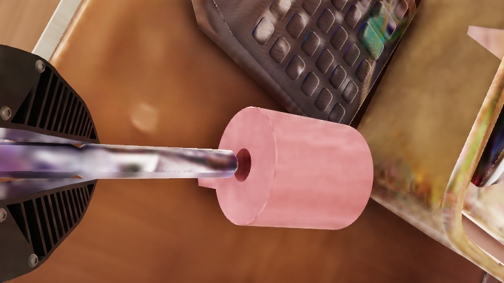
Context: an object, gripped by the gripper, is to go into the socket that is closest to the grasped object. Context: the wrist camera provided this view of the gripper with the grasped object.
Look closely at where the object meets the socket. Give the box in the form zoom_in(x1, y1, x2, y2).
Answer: zoom_in(150, 90, 290, 230)
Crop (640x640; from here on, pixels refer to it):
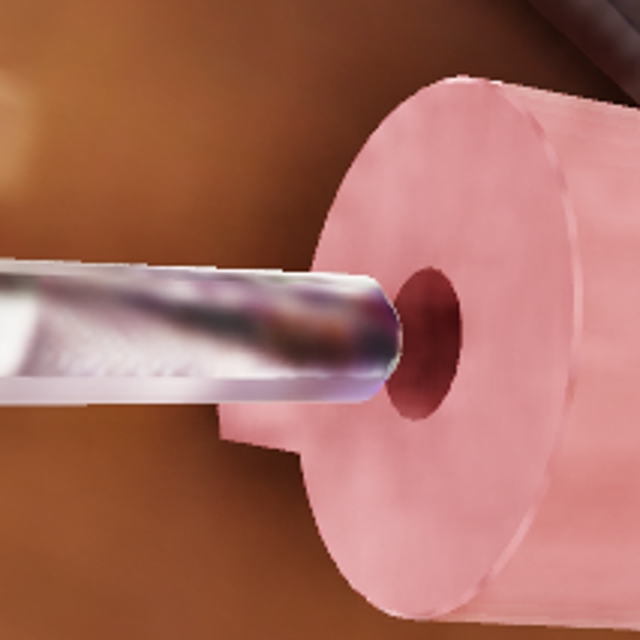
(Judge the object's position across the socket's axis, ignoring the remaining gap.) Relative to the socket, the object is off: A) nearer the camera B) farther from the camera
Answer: B
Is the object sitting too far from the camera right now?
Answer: Yes
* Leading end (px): (382,339)
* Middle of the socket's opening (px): (421,344)
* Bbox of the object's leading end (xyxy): [355, 285, 409, 392]
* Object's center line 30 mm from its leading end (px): (110,334)
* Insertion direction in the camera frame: [0.85, 0.13, 0.52]
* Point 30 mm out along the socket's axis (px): (150,311)
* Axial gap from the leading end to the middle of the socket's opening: 2 mm
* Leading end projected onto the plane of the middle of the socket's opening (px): (402,341)
